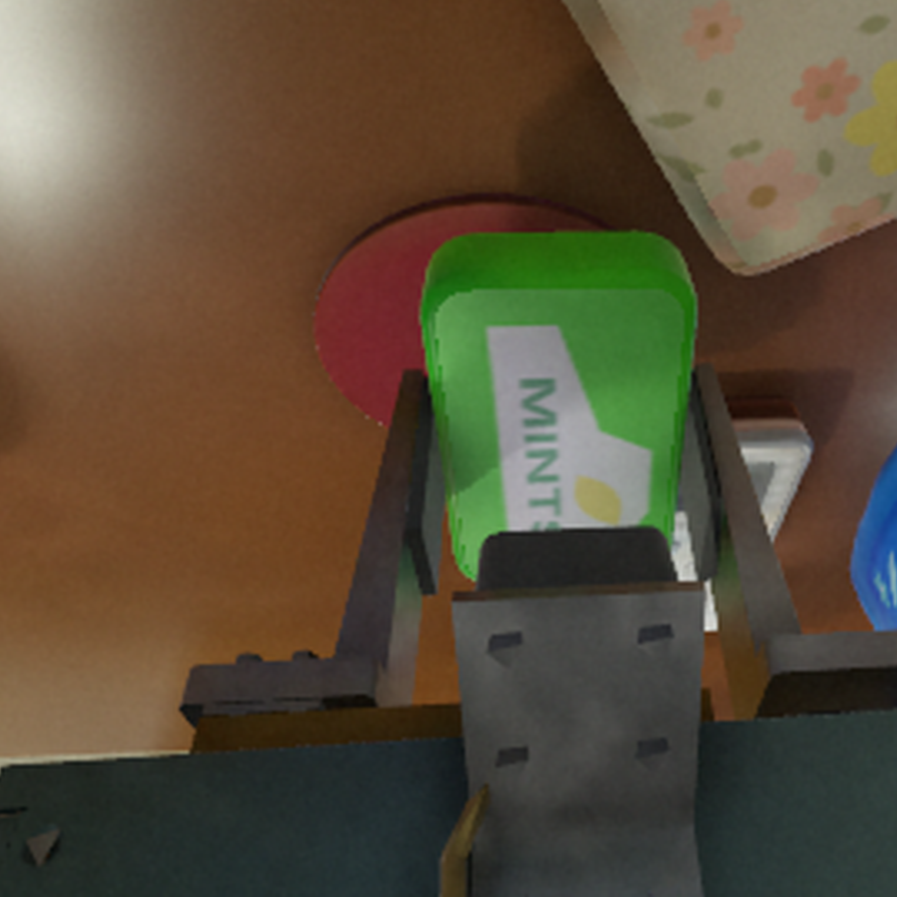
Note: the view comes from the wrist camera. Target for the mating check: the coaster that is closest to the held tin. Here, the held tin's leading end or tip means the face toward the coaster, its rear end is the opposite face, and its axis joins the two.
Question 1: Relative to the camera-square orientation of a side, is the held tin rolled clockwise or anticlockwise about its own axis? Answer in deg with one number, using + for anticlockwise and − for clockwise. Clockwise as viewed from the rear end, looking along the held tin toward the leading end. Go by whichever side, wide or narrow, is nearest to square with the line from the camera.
-2
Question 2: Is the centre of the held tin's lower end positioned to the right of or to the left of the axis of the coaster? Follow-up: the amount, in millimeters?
Right, 14.2 mm
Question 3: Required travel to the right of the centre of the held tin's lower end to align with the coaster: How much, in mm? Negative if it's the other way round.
-14.2
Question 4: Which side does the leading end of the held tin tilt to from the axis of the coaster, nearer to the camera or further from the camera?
Further
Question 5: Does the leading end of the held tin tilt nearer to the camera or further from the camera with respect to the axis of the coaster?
Further
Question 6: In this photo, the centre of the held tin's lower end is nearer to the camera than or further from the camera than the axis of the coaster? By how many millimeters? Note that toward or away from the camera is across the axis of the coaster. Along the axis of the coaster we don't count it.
Nearer, 11.8 mm
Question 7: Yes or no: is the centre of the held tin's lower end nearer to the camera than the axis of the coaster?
Yes
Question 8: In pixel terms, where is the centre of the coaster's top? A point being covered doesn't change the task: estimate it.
(499, 350)
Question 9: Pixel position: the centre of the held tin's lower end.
(560, 399)
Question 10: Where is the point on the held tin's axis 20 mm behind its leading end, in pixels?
(563, 455)
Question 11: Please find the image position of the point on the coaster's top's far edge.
(508, 454)
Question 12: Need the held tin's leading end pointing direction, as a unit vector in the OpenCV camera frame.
[-0.09, -0.64, 0.77]
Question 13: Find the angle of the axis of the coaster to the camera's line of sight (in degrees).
47°
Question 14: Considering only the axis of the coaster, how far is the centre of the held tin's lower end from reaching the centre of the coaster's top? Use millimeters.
27.2 mm
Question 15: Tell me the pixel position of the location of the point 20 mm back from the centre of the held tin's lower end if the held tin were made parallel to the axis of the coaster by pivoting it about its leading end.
(565, 470)
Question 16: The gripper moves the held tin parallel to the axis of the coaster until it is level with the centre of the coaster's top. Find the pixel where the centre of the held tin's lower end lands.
(554, 316)
